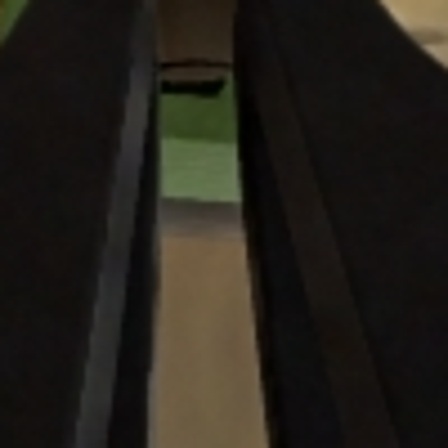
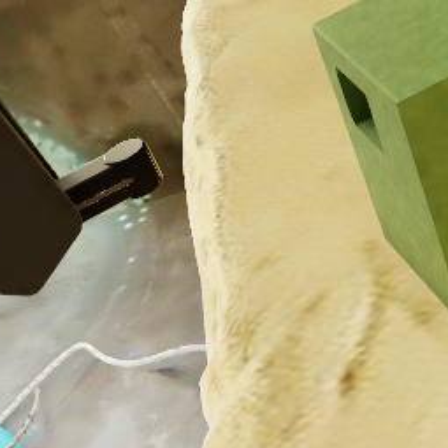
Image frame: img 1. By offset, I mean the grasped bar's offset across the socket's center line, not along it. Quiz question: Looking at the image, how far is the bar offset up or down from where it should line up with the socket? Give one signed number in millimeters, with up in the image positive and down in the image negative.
-7.6 mm
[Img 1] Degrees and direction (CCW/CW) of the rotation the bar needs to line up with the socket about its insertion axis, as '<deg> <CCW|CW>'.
6 CW
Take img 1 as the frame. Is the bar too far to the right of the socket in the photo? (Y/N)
Y
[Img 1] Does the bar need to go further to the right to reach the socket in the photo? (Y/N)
N
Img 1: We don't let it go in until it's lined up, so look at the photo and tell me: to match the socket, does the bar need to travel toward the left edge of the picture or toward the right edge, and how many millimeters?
Toward the left edge, 2.6 mm
